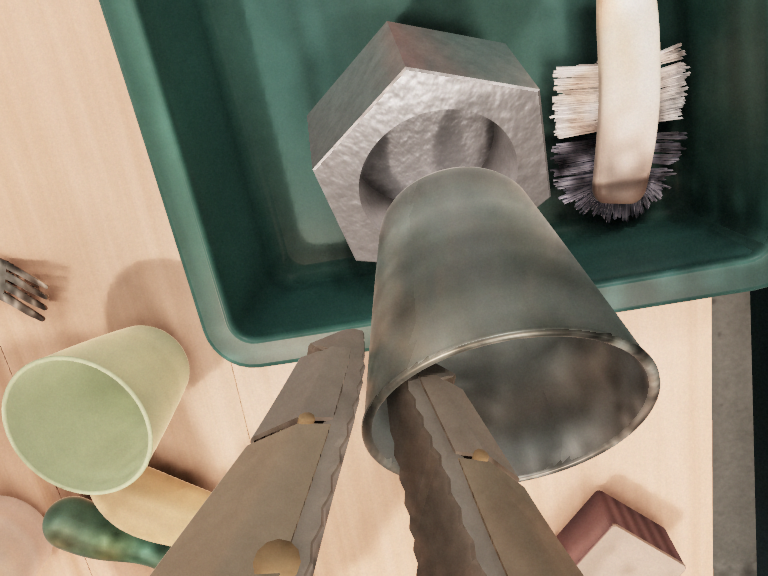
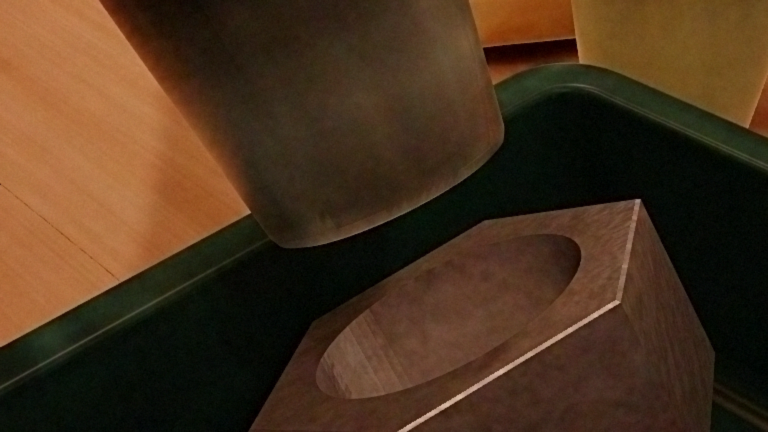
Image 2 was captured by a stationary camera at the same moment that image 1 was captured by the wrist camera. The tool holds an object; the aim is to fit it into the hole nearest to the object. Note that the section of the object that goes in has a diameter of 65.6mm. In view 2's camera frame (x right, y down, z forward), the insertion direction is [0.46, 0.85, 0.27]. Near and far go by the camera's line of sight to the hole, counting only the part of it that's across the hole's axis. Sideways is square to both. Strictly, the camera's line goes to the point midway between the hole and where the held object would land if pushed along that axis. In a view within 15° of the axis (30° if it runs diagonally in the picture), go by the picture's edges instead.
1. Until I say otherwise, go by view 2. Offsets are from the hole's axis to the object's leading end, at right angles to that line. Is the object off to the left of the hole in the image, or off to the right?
It's off to the right.
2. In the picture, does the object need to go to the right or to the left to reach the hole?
It needs to go to the left.
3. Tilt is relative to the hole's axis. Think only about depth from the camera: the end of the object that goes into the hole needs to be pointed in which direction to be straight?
Away from the camera
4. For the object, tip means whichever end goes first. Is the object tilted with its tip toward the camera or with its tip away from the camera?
It's tilted 3° with its tip toward the camera.
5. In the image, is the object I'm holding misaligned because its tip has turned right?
No
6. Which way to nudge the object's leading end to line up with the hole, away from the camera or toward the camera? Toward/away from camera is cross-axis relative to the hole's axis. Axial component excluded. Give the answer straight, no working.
Away
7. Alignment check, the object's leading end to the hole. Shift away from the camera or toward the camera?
Away
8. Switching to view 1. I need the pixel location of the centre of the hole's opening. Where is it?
[438, 184]
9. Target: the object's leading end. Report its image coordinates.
[455, 226]
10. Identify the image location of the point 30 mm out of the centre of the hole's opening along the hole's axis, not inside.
[456, 230]
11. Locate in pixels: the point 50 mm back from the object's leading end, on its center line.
[484, 334]
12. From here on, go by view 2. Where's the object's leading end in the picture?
[391, 191]
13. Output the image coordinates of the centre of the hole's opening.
[446, 312]
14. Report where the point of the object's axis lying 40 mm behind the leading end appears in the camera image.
[310, 24]
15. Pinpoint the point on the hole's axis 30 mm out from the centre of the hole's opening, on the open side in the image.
[384, 198]
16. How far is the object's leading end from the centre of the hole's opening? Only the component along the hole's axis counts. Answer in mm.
31.3 mm
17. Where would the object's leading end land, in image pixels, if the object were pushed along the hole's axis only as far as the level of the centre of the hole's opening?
[455, 311]
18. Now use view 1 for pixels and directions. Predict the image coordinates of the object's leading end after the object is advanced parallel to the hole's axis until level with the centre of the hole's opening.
[437, 178]
